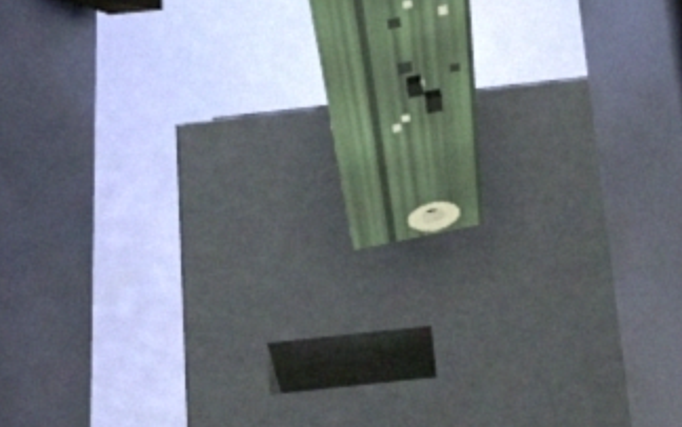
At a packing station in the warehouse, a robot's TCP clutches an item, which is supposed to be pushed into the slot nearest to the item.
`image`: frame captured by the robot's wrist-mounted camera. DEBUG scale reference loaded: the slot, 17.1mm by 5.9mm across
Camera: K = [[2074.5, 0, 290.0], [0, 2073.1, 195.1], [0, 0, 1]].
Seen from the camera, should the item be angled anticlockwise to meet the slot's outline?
No
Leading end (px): (417,232)
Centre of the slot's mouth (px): (350,360)
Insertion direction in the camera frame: [0.12, 0.49, 0.86]
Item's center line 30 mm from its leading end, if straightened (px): (394,51)
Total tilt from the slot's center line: 0°
